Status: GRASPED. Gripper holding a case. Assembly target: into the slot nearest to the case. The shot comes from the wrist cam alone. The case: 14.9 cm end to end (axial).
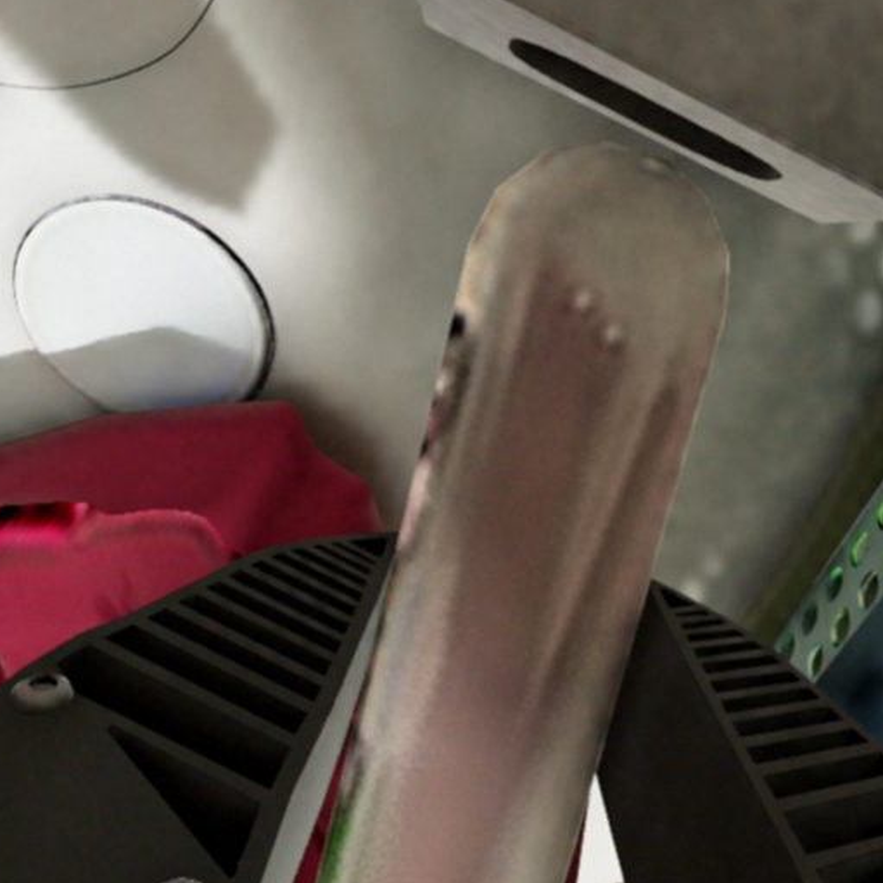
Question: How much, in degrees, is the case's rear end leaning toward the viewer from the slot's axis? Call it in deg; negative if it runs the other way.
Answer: 1
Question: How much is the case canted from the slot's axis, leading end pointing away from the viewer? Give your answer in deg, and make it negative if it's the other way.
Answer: 1
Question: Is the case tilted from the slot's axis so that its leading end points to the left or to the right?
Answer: Left
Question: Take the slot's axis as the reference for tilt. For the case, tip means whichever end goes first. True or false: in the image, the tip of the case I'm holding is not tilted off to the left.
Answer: False
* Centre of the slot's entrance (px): (648, 114)
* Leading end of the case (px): (633, 151)
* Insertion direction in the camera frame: [0.40, -0.91, -0.13]
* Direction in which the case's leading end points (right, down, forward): [0.25, -0.96, -0.12]
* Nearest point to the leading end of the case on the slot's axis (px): (632, 151)
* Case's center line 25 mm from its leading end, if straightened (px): (553, 337)
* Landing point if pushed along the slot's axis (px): (649, 115)
